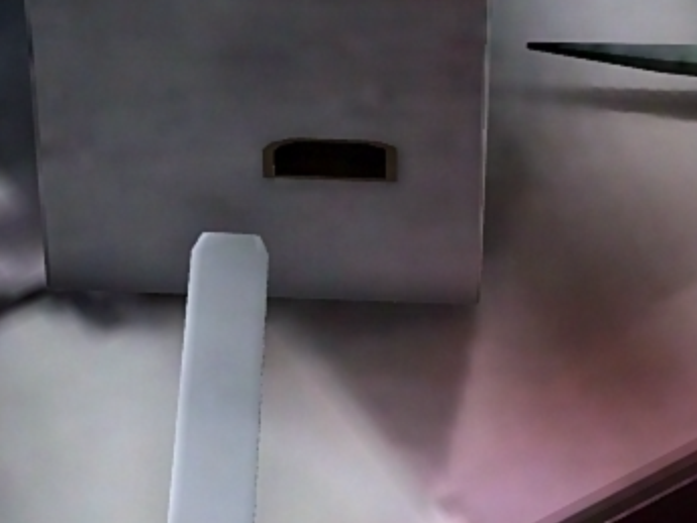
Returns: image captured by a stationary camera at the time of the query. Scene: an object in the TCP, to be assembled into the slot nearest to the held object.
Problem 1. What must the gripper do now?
Tilt the object's rear end 16 degrees toward the camera, pivoting on its leading end. Move the object 10 mm right and 3 mm toward the camera. Then guide it straight in.

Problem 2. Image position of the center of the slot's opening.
(329, 159)

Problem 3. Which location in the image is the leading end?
(231, 236)

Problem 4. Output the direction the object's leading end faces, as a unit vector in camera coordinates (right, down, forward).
[0.05, -0.92, 0.38]

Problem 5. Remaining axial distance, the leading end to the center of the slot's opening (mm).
9 mm

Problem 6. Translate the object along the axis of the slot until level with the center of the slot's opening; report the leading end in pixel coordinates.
(236, 171)

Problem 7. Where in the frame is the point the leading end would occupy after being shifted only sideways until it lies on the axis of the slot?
(325, 224)

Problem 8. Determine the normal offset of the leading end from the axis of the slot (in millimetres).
10 mm
